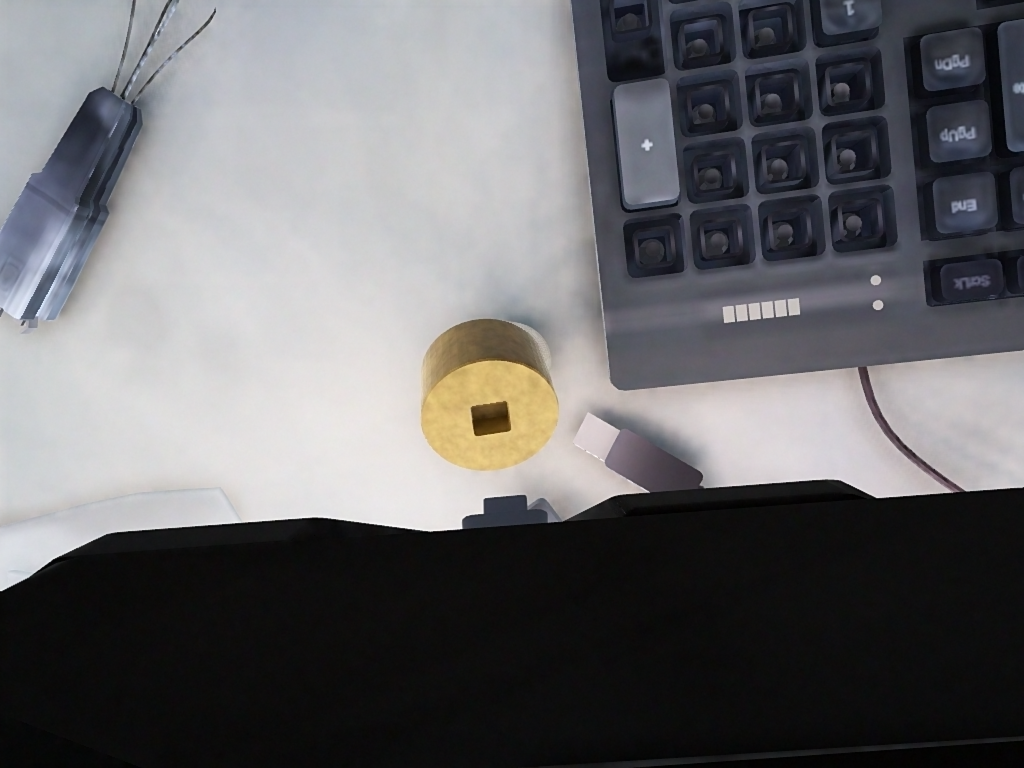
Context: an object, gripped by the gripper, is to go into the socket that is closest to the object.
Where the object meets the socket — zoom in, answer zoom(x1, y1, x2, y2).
zoom(400, 340, 610, 550)
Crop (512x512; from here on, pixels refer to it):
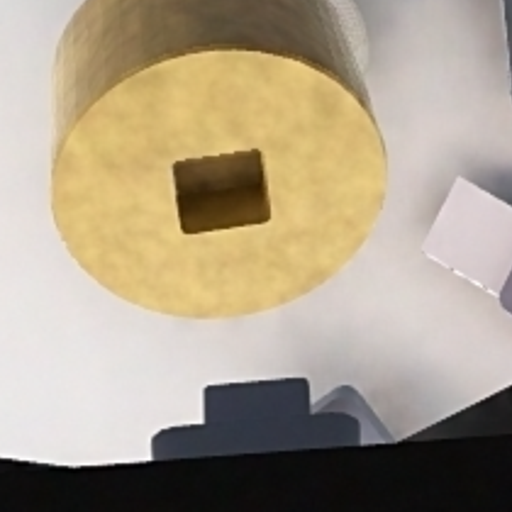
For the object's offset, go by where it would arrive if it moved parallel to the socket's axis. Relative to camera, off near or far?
Near
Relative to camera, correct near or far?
Far
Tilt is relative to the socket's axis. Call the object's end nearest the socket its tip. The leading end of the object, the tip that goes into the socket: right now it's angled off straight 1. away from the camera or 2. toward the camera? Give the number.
2
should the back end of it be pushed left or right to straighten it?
right
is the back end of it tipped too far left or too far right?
left
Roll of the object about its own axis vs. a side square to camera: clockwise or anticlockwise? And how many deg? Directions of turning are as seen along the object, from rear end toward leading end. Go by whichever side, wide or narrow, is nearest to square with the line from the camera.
3.1° anticlockwise
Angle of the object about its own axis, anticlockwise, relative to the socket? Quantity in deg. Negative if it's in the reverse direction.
-0.2
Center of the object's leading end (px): x=259, y=412
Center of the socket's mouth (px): x=221, y=192
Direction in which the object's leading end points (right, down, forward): [-0.05, -0.68, 0.73]
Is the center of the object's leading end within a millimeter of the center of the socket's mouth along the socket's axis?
No
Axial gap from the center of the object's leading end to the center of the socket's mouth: 34.8 mm
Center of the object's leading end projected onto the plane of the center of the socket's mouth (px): x=219, y=165
